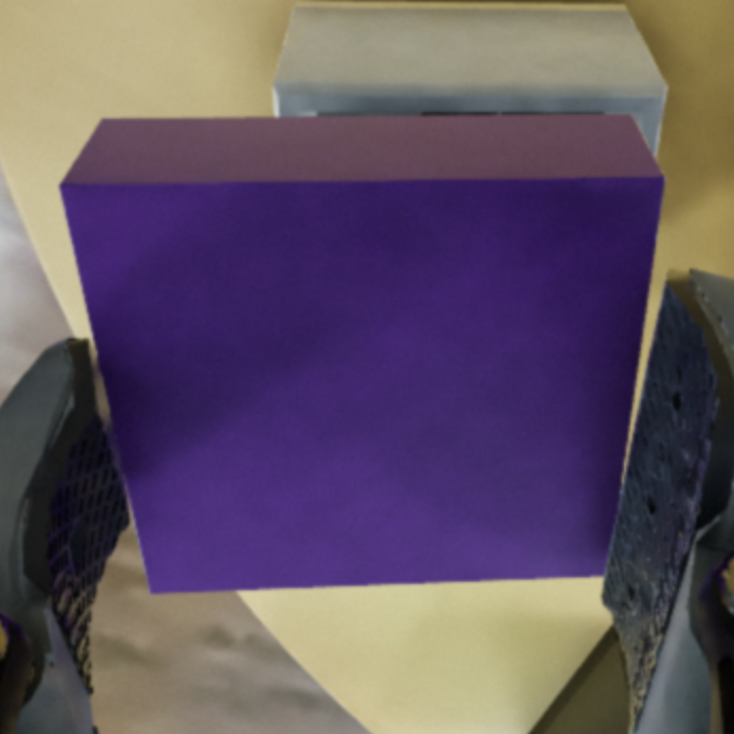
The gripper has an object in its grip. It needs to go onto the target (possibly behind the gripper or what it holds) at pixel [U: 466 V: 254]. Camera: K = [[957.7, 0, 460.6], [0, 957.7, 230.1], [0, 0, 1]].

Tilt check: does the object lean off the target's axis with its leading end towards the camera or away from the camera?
Away
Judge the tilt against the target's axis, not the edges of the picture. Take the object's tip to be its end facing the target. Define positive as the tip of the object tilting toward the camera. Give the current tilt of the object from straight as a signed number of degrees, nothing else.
-3
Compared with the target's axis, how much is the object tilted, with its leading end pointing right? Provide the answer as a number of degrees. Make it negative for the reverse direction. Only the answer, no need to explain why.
-1
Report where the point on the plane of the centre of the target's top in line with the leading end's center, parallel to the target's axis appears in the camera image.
x=381, y=247
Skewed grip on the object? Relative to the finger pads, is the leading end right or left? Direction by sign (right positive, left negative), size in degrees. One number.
0
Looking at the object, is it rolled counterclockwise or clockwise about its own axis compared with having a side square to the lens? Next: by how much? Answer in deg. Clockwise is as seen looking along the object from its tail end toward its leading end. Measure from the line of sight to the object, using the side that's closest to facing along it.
Counterclockwise, 3°
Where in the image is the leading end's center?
x=378, y=328
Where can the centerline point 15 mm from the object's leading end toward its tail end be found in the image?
x=376, y=398
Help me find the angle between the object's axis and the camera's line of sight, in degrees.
37°
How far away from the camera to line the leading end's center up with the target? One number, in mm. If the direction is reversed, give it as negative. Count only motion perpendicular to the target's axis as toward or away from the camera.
2
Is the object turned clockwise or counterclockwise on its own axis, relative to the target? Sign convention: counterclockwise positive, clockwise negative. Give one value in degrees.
0
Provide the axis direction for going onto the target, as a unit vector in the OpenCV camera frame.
[-0.04, -0.55, 0.83]
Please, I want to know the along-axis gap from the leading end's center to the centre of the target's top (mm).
20 mm
